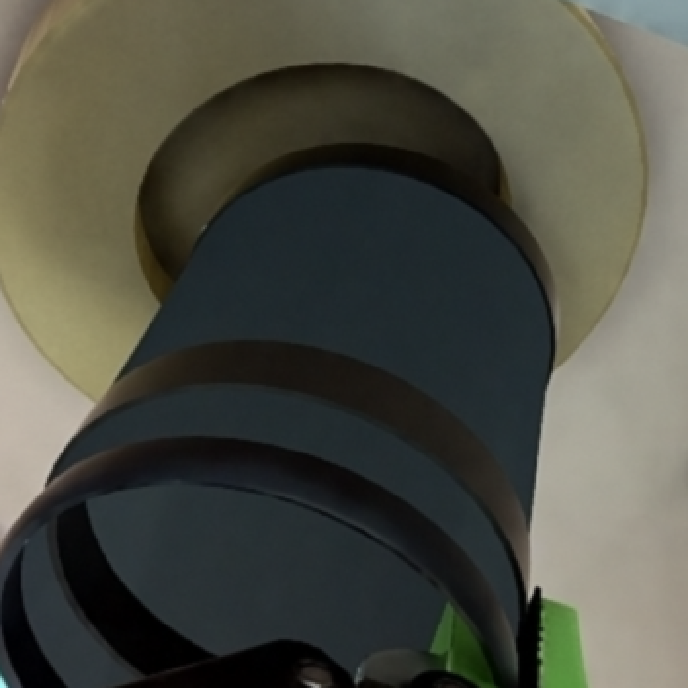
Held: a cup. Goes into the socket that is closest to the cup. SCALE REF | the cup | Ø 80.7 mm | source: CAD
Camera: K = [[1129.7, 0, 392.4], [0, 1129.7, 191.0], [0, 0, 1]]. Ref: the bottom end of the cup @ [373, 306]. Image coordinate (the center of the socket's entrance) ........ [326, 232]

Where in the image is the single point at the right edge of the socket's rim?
[512, 206]

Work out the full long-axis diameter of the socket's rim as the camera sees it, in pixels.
379 px

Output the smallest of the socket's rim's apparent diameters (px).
309 px

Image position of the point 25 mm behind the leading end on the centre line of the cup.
[349, 376]

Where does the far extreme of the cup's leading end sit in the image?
[386, 450]

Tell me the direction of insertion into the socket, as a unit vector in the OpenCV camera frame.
[-0.11, -0.54, 0.83]

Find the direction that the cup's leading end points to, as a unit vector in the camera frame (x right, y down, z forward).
[0.18, -0.47, 0.86]

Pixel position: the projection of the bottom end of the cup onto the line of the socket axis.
[330, 266]

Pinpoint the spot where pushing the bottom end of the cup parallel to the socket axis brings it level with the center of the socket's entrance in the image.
[368, 271]

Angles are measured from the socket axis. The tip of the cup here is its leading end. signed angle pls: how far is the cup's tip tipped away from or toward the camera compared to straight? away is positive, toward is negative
+6°

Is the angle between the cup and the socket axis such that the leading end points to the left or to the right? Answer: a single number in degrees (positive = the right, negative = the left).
17

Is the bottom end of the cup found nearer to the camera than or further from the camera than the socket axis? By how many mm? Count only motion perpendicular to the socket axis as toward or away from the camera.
further, 12.5 mm

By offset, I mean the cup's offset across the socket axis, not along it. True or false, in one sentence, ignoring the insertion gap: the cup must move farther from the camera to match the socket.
False, it must not move farther from the camera.
